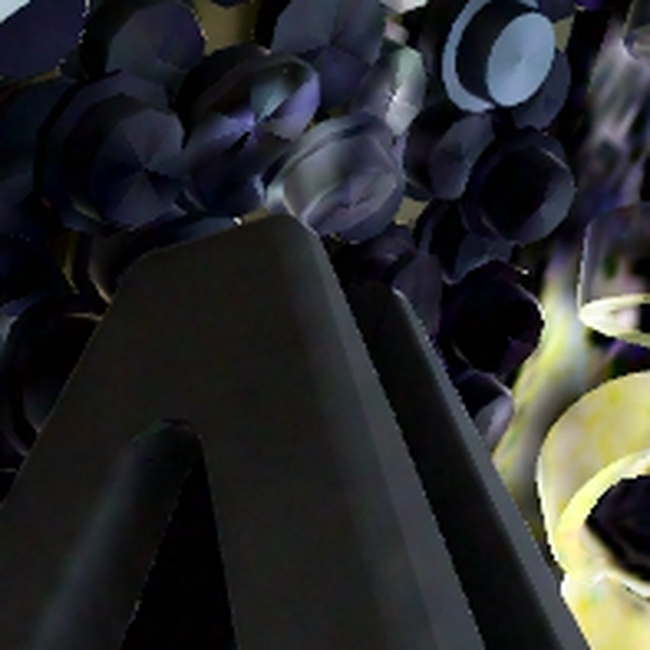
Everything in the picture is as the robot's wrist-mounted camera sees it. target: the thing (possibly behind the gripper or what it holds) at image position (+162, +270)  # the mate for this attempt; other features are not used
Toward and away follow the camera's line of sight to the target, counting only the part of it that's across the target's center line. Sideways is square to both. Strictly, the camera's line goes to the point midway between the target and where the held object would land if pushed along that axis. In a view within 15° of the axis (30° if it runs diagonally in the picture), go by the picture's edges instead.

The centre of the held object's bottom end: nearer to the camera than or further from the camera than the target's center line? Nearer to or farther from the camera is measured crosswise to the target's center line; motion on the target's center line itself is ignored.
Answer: Nearer
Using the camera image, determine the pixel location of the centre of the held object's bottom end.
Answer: (186, 285)
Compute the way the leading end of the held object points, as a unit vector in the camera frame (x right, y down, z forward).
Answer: [-0.58, -0.37, 0.73]
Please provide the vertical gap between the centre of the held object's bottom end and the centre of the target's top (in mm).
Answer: 7.0 mm
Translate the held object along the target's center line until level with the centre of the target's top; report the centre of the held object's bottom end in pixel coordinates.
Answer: (140, 247)
